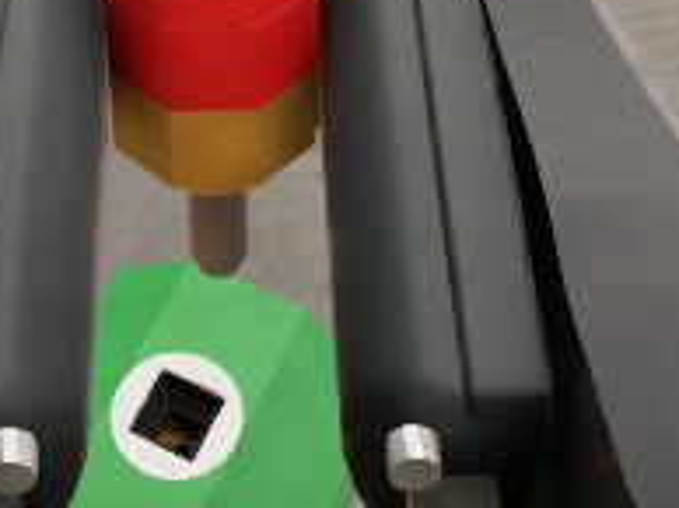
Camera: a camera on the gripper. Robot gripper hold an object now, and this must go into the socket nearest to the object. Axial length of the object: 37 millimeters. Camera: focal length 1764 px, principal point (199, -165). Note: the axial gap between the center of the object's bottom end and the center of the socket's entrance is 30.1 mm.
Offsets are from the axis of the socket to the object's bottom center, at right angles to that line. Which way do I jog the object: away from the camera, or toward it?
away

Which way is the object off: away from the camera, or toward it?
toward
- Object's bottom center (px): (219, 264)
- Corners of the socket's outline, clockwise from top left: (163, 371), (222, 400), (190, 458), (131, 428)
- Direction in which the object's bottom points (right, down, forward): [0.03, 0.83, 0.55]

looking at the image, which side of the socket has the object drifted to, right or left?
right

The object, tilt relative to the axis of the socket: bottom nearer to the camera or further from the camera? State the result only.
Nearer

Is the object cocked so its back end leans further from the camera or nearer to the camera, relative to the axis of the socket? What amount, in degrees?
Further, 13°
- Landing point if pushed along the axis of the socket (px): (228, 418)
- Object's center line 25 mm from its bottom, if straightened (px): (209, 98)
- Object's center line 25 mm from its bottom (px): (212, 40)

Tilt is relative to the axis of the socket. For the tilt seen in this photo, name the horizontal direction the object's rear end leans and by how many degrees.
Right, 2°

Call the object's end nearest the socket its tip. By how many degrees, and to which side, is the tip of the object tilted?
2° to the left
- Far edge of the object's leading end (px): (216, 244)
